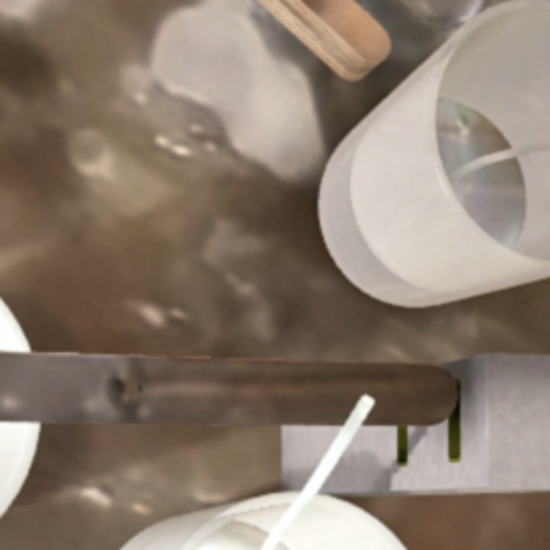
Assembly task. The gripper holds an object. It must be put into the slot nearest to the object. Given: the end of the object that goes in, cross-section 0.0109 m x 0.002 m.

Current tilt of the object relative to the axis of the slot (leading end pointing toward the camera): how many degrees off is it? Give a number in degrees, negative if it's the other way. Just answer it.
-2

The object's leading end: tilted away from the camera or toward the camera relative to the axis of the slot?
Away

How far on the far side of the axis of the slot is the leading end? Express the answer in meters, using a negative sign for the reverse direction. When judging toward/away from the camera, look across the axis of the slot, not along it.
-0.0032

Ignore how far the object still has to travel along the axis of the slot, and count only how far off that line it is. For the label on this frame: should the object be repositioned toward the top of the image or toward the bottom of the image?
Bottom

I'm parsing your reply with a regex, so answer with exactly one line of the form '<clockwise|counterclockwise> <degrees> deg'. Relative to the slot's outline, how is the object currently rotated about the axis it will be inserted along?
clockwise 7 deg

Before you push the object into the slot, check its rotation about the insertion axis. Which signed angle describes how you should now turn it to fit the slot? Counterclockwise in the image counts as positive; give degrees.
+7°
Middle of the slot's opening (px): [454, 420]
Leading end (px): [456, 395]
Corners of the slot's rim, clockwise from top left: [448, 385], [459, 382], [460, 457], [449, 458]
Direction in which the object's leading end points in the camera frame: [0.93, 0.00, 0.36]
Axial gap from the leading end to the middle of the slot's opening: 0.0014 m
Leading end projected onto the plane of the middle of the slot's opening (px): [463, 395]
